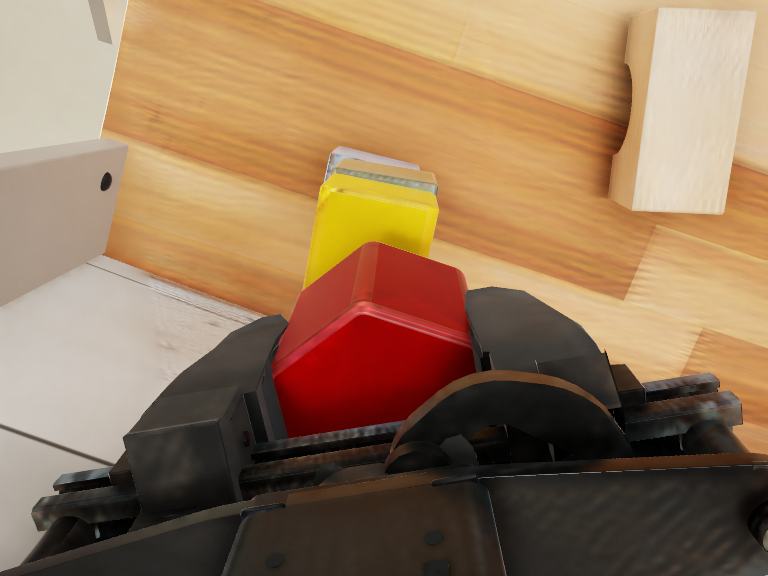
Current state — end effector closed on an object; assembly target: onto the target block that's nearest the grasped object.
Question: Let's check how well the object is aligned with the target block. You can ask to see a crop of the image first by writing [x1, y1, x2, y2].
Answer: [270, 60, 690, 480]
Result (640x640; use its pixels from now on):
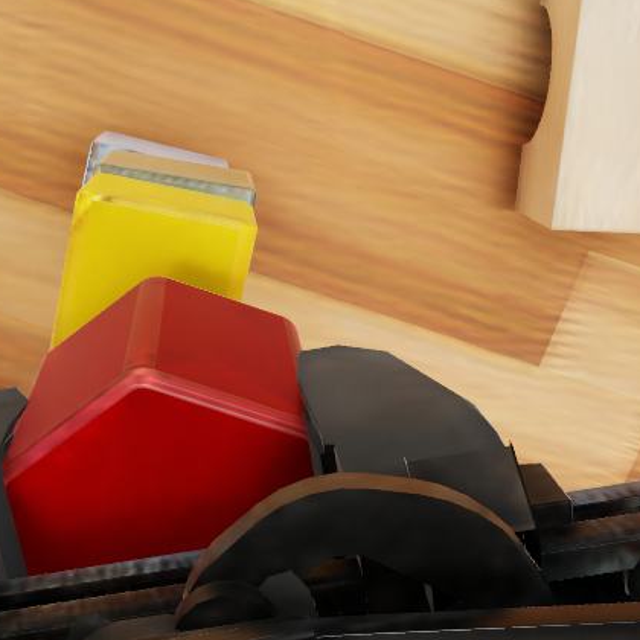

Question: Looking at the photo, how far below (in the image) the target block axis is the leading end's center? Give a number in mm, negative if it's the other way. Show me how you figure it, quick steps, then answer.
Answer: Leading end at (179, 410), target block at (149, 298)
Gap along the axis ≈ 17.5 mm
Pushed straight on, it lands at (182, 376)
Its miss has a component of 77.6 px down in the image
Scale that way ≈ 6.0 px/mm
Offset = 77.6 / 6.0 = 12.9 mm
Answer: 12.9

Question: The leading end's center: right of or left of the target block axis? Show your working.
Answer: Leading end at (179, 410), target block at (149, 298)
Gap along the axis ≈ 17.5 mm
Pushed straight on, it lands at (182, 376)
Its miss has a component of 32.8 px right
Scale that way ≈ 6.19 px/mm
Offset = 32.8 / 6.19 = 5.3 mm
Answer: Right

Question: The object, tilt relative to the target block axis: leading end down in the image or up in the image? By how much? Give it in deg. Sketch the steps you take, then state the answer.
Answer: Leading end at (179, 410)
30 mm back along its center line: (174, 502)
If it were straight, that would be at (171, 488)
The difference has a component of 13.6 px down in the image
At about 7.66 px/mm, that's 13.6 / 7.66 = 1.8 mm
Its rear end leans asin(1.8 / 30) = 3° that way, so its leading end points up in the image
Answer: Up, 3 degrees

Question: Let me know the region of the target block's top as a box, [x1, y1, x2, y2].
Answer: [46, 188, 257, 402]

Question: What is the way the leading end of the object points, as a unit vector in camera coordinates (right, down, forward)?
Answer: [0.03, -0.32, 0.95]
